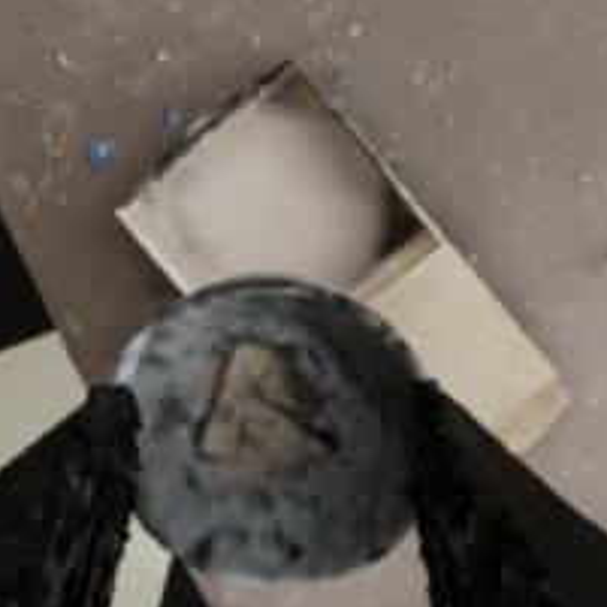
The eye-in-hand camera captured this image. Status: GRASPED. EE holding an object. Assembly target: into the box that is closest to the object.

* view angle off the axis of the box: 14°
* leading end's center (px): [271, 404]

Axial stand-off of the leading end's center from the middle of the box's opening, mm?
Unclear when looking along the axis: probably 29 to 44 mm. A side view would help.
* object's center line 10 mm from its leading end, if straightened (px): [269, 437]

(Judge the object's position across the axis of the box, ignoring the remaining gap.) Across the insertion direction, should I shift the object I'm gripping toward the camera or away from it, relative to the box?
I should shift it toward the camera.

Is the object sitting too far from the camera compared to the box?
Yes
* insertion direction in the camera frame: [0.02, -0.20, 0.98]

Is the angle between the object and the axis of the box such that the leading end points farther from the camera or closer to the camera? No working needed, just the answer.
farther

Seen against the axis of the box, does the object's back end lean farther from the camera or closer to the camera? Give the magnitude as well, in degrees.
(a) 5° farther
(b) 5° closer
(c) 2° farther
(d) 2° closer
b
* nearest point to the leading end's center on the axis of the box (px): [277, 277]
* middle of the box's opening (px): [281, 229]
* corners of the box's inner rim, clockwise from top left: [118, 212], [293, 62], [443, 246], [270, 379]
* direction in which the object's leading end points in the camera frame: [0.01, -0.10, 0.99]
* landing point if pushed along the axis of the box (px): [276, 328]
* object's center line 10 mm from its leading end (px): [269, 431]
